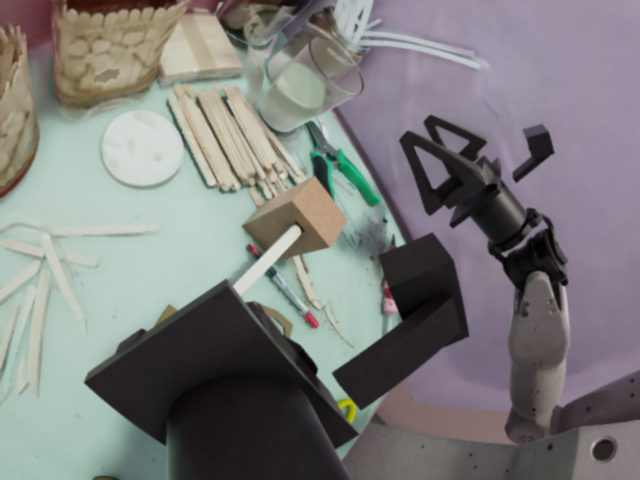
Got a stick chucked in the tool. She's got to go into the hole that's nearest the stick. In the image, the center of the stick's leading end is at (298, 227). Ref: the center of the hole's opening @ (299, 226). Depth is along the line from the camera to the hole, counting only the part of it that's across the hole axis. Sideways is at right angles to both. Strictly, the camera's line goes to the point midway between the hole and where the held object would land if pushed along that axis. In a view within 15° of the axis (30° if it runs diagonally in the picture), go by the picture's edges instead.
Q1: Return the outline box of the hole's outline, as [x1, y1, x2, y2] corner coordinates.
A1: [293, 220, 305, 232]

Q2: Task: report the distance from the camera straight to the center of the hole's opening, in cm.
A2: 24.0 cm

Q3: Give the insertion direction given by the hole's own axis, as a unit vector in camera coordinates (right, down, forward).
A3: [0.45, -0.66, 0.60]

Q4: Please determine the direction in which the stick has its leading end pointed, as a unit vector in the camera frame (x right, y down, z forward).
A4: [0.52, -0.60, 0.61]

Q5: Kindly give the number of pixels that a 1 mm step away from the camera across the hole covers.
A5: 0.7

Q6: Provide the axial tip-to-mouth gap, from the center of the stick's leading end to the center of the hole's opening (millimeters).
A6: 1 mm

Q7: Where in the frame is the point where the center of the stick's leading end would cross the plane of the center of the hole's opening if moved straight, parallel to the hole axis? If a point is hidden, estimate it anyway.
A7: (299, 226)

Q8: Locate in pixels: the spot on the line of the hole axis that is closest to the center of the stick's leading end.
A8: (298, 227)

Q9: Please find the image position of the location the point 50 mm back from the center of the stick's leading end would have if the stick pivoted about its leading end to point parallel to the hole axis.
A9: (266, 270)

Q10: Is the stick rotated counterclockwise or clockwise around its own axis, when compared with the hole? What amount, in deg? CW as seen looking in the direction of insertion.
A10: Hard to tell from this view: probably between 17° clockwise and 16° counterclockwise. I'd look again from closer, or from another side.

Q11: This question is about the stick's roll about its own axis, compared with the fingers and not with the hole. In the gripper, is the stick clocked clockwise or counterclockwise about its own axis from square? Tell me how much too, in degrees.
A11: Unclear from this view: probably between 12° clockwise and 21° counterclockwise. I'd look again from closer, or from another side.

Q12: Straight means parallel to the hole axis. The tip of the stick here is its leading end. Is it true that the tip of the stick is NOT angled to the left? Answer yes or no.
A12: yes

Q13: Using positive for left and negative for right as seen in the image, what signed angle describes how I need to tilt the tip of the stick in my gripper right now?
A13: 6°
